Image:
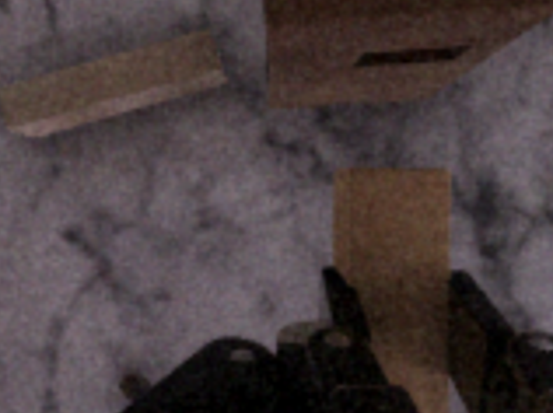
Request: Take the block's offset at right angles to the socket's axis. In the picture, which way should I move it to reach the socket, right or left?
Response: right
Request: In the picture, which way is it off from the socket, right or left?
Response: left
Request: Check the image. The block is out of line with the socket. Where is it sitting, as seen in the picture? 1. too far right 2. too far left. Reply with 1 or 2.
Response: 2
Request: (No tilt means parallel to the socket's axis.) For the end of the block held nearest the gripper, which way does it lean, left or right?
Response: left
